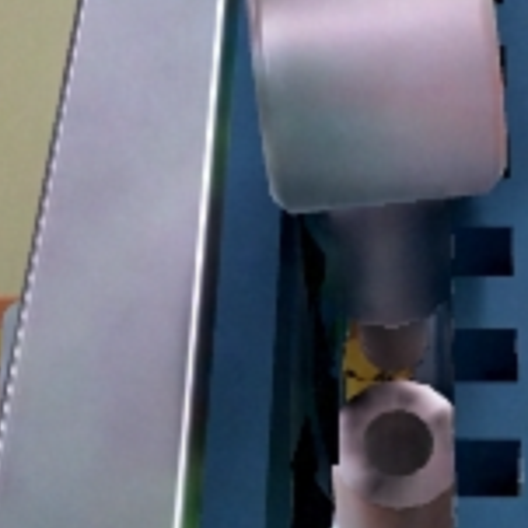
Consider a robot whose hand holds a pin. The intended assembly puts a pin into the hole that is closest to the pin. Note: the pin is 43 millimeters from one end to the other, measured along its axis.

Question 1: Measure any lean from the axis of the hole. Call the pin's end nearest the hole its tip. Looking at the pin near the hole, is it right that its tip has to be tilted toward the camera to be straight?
Yes
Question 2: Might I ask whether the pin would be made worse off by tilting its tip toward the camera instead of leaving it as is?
No
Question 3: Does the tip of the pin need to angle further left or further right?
Further left
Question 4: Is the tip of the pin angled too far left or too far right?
Too far right
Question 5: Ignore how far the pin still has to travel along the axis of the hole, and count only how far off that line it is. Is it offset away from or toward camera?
Away
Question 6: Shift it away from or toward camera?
Toward
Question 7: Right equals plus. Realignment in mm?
0.9 mm
